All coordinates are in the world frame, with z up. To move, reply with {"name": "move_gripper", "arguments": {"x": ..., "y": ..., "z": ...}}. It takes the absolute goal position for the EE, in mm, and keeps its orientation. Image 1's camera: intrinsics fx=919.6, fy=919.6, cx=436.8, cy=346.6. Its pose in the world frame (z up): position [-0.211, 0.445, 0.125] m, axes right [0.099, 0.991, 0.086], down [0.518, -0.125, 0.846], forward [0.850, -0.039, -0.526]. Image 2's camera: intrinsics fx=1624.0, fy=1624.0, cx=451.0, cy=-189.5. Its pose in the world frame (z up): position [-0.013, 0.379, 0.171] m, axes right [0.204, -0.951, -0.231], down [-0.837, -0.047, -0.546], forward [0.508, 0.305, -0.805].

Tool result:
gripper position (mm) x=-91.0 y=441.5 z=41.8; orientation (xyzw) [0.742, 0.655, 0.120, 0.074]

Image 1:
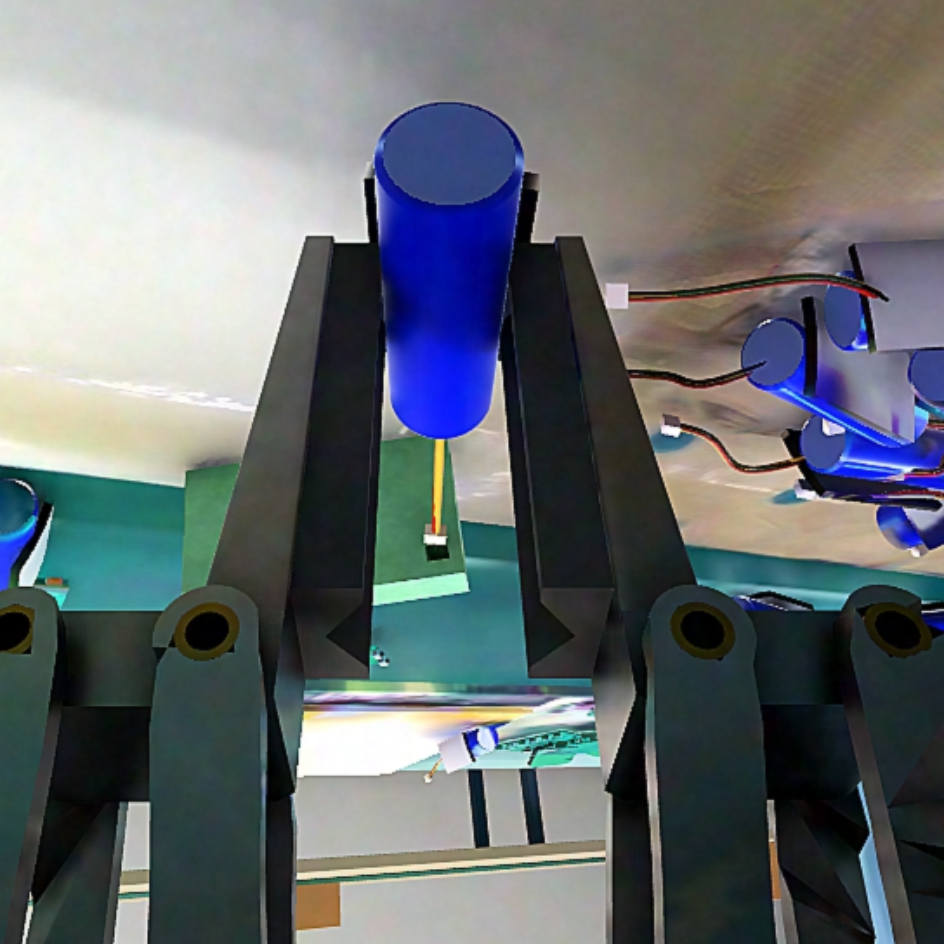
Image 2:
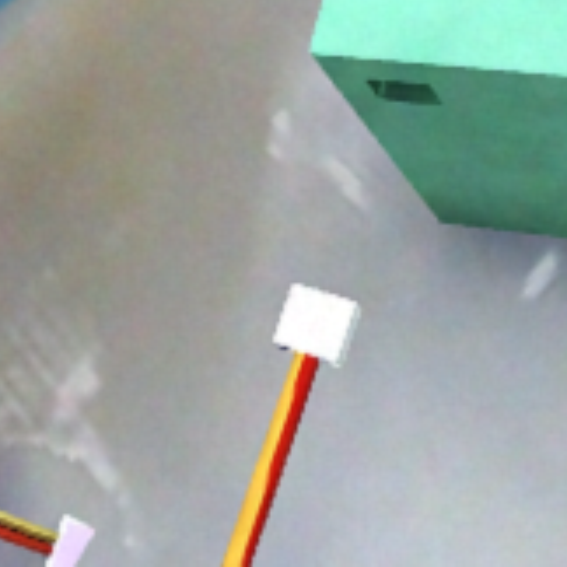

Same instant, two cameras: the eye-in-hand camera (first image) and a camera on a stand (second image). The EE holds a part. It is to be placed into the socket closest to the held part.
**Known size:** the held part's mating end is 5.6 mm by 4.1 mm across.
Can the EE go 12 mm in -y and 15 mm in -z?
{"name": "move_gripper", "arguments": {"x": -91.0, "y": 429.5, "z": 26.8}}
